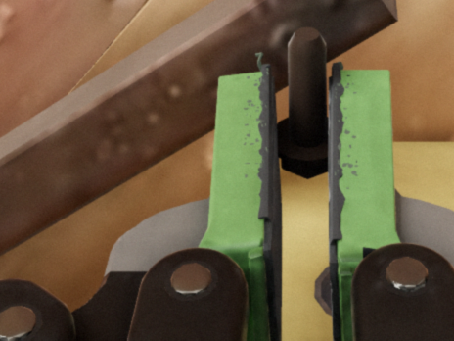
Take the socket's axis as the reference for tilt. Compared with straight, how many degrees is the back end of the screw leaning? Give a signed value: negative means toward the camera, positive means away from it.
-11°
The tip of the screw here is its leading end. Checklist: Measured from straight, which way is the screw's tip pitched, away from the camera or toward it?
The tip is pitched 11° away from the camera.
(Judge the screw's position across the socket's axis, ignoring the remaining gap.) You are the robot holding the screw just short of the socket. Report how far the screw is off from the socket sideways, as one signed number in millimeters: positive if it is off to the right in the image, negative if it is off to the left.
-9.7 mm
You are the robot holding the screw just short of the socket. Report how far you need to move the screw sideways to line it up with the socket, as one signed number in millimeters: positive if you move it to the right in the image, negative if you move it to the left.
+9.7 mm
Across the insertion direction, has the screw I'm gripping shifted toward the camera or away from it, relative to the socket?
It has shifted toward the camera.
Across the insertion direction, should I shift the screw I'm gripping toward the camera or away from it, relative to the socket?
I should shift it away from the camera.
